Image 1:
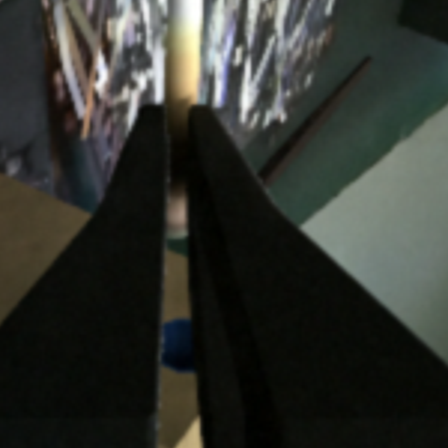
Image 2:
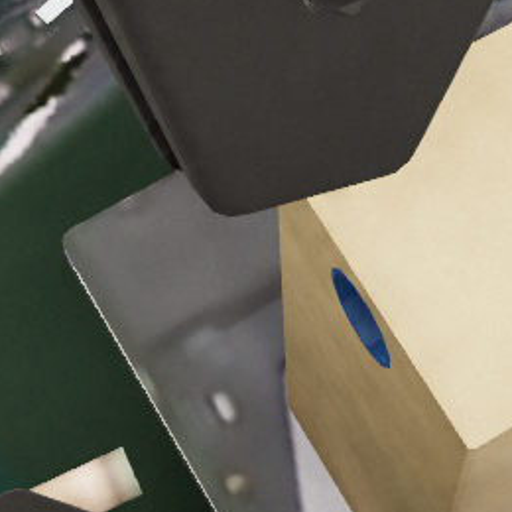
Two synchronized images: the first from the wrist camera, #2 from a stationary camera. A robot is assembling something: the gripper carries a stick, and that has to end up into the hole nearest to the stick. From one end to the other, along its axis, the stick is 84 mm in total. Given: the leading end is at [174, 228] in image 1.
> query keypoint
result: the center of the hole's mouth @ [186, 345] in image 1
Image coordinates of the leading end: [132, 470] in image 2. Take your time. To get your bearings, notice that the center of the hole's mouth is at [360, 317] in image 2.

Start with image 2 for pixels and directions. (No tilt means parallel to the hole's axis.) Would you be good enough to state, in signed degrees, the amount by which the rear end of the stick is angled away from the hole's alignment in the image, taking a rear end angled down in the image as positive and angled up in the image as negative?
-4.4°
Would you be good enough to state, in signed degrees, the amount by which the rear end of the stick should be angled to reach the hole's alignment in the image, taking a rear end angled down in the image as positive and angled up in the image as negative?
+4.4°
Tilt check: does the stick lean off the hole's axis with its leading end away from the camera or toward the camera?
Toward
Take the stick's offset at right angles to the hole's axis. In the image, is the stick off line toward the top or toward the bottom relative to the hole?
Toward the bottom
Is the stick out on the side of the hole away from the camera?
Yes
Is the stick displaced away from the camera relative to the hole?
Yes
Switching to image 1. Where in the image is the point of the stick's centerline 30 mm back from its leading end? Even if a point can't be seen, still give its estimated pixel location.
[182, 53]
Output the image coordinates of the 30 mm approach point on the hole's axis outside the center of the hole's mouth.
[192, 207]
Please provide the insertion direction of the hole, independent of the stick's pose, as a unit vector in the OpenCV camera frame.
[-0.01, 0.80, 0.60]
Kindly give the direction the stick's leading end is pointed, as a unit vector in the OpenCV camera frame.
[-0.02, 0.86, 0.52]
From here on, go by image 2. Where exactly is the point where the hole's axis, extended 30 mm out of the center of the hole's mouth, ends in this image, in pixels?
[84, 473]
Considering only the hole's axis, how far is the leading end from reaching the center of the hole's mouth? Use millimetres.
26 mm
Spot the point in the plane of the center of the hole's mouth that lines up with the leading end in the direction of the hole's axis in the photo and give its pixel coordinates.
[367, 337]
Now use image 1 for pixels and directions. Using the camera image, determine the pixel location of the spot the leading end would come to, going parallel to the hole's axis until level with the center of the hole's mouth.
[170, 345]
